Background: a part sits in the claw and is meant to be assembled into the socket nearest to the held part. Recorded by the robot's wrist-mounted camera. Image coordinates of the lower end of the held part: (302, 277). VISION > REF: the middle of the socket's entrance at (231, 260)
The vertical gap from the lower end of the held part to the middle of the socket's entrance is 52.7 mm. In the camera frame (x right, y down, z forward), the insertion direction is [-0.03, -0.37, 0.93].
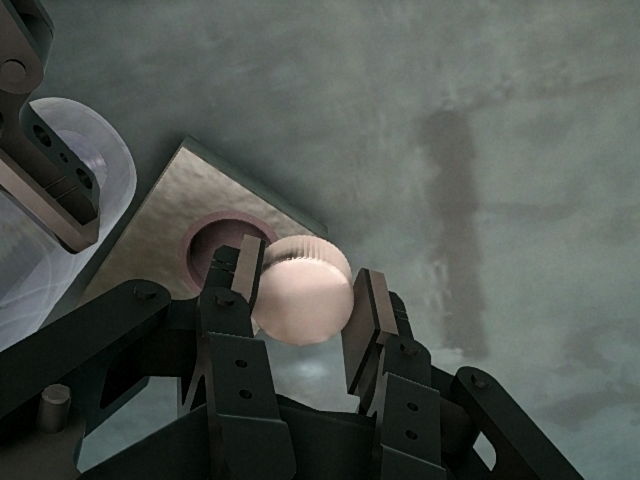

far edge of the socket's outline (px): (227, 300)
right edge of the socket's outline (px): (276, 266)
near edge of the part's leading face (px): (309, 233)
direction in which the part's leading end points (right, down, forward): [-0.01, -0.46, 0.89]
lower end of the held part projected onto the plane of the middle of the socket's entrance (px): (302, 220)
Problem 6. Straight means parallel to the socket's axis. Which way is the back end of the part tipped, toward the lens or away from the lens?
Away from the lens
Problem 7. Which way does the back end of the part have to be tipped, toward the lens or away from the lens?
Toward the lens
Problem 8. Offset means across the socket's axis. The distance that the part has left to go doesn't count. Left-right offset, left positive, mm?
-25.9 mm
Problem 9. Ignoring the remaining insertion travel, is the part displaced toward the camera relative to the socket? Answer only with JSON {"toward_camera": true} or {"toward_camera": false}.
{"toward_camera": true}
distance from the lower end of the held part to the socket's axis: 33.4 mm
